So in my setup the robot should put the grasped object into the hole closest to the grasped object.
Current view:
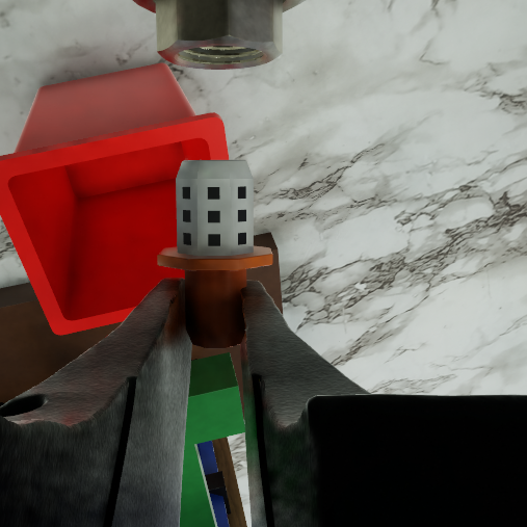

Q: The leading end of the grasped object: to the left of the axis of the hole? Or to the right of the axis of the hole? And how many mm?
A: Left, 1.7 mm
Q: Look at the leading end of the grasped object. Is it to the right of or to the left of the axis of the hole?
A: Left
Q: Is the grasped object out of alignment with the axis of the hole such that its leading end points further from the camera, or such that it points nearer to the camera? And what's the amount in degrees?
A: Nearer, 3°
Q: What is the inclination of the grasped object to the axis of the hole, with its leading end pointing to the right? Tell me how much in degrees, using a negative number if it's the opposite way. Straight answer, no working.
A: 0
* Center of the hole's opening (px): (220, 57)
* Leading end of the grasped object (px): (214, 160)
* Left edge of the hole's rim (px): (177, 58)
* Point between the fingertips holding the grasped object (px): (215, 272)
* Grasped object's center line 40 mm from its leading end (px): (216, 333)
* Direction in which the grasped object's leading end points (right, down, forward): [-0.01, -0.99, -0.15]
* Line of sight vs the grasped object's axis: 89°
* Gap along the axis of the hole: 22.3 mm
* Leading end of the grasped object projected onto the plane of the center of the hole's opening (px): (212, 57)
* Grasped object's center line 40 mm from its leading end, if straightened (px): (218, 335)
